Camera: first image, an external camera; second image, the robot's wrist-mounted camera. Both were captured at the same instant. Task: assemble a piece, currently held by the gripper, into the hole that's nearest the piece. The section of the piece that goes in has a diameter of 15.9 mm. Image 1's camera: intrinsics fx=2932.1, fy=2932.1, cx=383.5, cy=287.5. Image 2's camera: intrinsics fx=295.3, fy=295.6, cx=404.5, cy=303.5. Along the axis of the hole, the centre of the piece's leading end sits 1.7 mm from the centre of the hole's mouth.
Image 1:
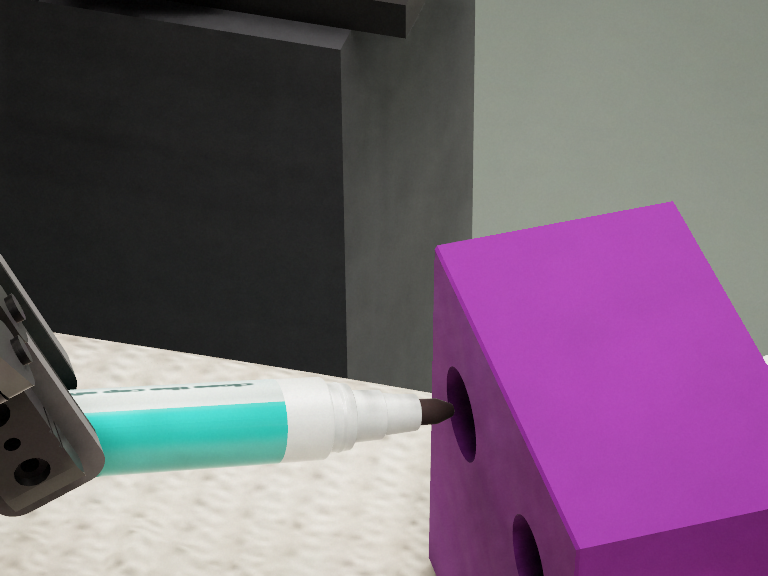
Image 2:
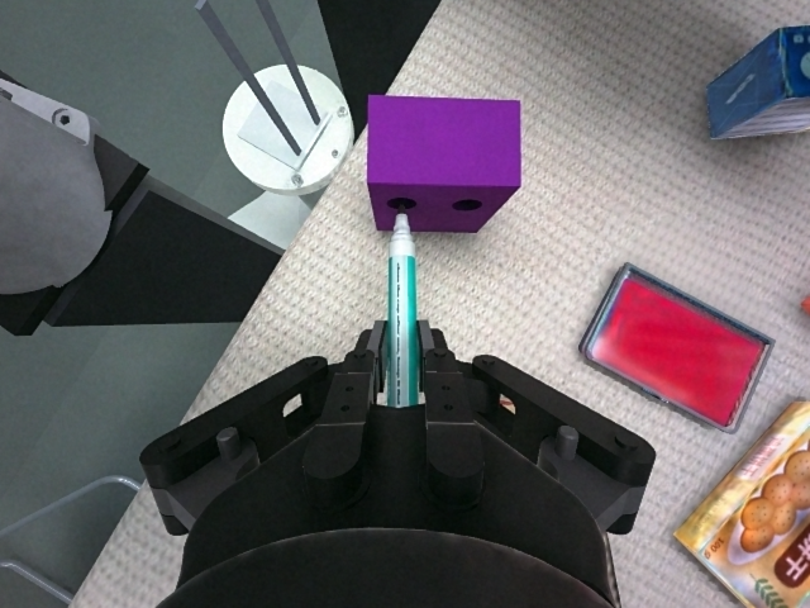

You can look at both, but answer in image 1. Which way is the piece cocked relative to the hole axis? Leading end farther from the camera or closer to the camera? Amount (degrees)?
farther, 8 degrees

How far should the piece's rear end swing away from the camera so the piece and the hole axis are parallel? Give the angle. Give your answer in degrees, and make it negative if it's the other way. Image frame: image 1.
8

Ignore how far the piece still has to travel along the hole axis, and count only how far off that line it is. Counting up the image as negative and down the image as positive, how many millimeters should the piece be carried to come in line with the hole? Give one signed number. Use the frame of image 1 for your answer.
+1 mm

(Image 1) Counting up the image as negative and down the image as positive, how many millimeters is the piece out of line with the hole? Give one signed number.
-1 mm

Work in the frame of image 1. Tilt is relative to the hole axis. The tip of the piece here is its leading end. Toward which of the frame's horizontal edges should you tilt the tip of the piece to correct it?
Toward the top edge
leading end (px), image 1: (453, 410)
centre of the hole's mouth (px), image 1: (461, 414)
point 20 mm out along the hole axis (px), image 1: (361, 434)
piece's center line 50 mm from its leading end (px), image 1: (203, 425)
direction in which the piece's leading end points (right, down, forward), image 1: [0.94, -0.04, 0.34]
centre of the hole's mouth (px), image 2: (401, 203)
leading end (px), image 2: (401, 205)
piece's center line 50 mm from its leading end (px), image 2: (402, 282)
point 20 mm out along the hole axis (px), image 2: (401, 235)
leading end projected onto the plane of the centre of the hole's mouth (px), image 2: (401, 202)
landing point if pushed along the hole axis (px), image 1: (461, 408)
